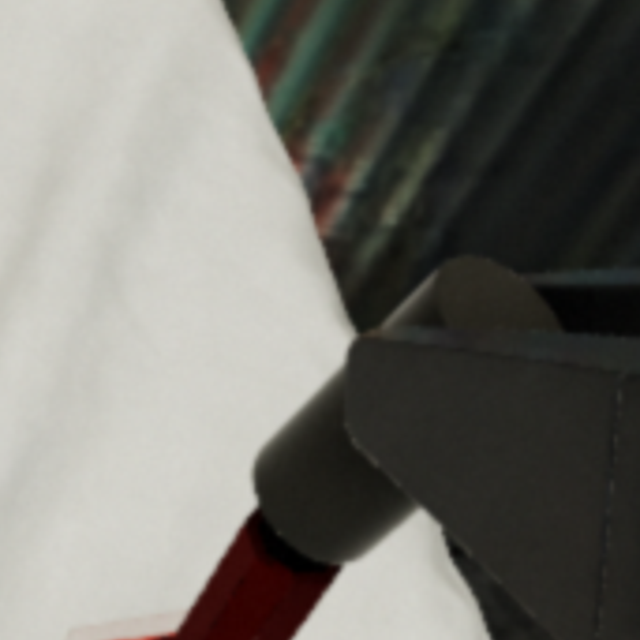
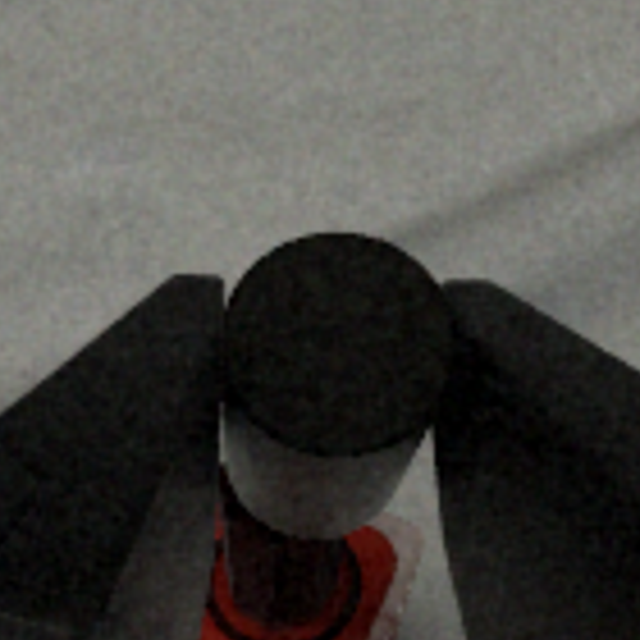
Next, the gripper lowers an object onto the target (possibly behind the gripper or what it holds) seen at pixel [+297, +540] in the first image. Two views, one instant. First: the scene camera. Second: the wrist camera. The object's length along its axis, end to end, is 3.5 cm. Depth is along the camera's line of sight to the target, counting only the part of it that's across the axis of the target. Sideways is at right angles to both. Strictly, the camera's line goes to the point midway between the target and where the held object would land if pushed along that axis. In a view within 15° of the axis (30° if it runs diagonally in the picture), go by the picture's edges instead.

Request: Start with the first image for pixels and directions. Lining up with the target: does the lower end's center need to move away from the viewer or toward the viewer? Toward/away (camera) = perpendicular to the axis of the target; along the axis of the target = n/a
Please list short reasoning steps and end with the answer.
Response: The first image: lower end at (315,499), target at (297,540)
The second image: lower end at (315,451), target at (282,482)
Let g be the gap along the axis, d the offset away from the first image's camera, and s the offset to the right in the first image
s ≈ -0.8 mm
In the first image it looks 5.0 mm out along the axis: 0.73 g + 0.69 d = 5.0
In the second image it looks 3.0 mm across the axis (right is positive): 0.96 d + 0.28 s = 3.0
Solving: g = 3.7 mm, d = 3.4 mm
Final answer: toward

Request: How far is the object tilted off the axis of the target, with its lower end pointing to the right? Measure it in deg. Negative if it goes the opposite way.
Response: -10

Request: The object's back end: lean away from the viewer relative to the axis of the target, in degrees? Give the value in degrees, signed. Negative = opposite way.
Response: -1
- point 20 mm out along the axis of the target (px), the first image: (375,423)
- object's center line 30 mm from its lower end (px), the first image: (478,348)
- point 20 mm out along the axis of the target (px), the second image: (283,394)
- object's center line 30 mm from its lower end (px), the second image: (335,358)
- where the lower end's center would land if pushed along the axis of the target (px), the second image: (314,466)
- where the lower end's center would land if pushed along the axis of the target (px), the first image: (302,519)

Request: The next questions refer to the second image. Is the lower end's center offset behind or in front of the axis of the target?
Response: behind

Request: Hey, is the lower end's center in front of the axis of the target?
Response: no
